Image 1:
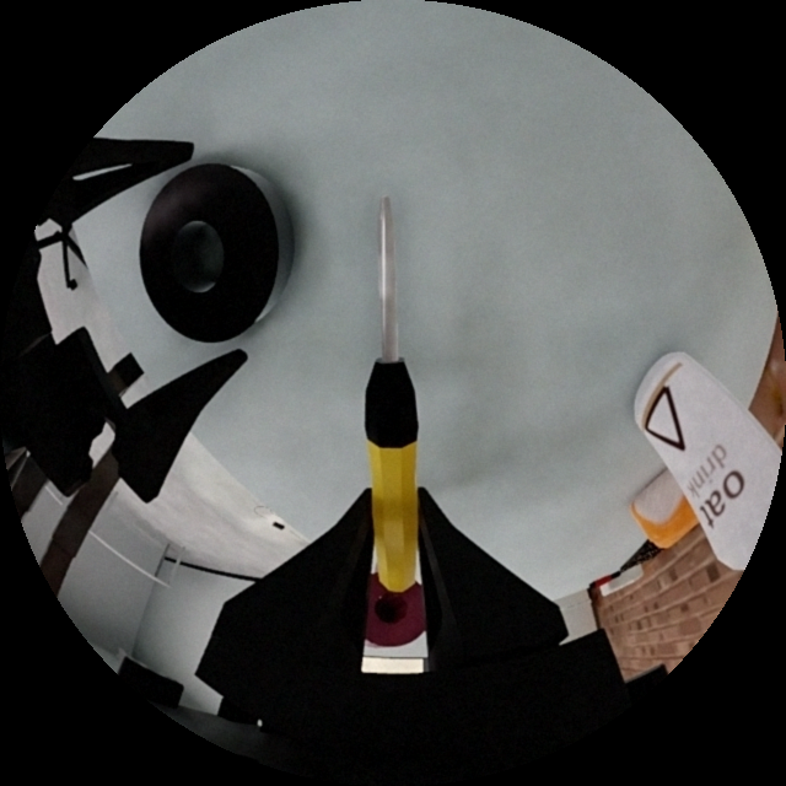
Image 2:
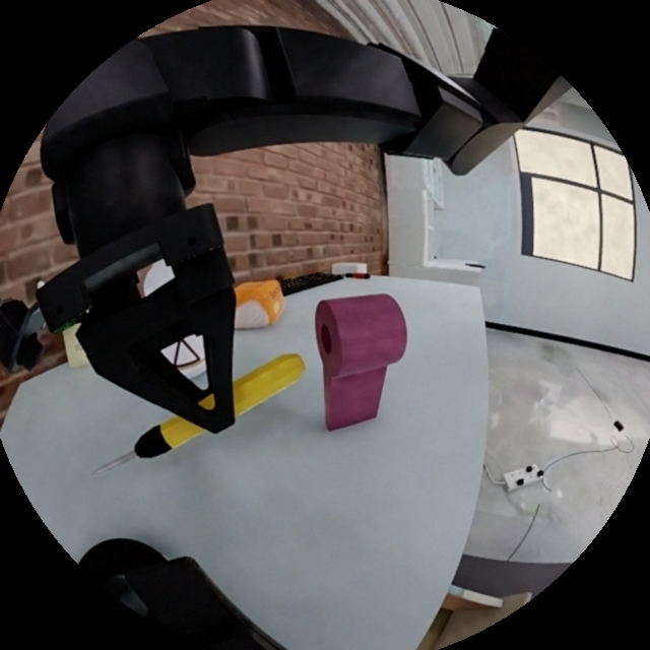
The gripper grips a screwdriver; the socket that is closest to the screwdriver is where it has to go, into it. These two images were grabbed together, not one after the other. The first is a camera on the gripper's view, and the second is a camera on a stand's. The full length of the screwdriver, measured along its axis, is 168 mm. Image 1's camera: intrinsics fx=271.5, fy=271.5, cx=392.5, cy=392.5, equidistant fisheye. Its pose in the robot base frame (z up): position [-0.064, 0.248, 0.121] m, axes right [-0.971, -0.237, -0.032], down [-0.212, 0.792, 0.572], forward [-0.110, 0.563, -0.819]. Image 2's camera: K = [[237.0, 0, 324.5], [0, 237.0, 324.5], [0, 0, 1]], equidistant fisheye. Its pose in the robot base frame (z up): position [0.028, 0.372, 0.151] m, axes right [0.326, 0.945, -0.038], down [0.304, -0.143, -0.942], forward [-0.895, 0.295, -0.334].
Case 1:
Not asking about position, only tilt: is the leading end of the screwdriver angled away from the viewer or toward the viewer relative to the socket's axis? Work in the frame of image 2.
Away
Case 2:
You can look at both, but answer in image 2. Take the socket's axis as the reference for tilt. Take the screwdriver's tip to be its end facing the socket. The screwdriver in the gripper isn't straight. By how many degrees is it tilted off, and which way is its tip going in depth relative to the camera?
8°, tip away from the camera
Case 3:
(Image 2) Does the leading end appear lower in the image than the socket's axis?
Yes
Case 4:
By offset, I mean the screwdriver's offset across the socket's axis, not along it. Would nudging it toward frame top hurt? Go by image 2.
No
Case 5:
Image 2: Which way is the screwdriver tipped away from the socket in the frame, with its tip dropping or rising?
rising
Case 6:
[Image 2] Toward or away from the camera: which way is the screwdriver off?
Away from the camera
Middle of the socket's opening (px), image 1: [391, 608]
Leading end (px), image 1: [398, 583]
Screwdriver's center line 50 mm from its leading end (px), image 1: [396, 528]
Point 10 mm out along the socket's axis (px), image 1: [395, 605]
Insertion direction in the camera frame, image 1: [-0.24, 0.79, 0.56]
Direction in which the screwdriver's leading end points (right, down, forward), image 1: [0.03, 0.93, 0.37]
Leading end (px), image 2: [300, 361]
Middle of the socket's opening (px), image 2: [326, 339]
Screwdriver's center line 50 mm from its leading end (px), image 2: [231, 401]
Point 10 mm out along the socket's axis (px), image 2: [310, 341]
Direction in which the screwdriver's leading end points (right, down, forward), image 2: [0.79, -0.43, 0.44]
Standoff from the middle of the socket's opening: 0.018 m
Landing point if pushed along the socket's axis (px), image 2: [327, 356]
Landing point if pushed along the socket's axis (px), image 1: [390, 589]
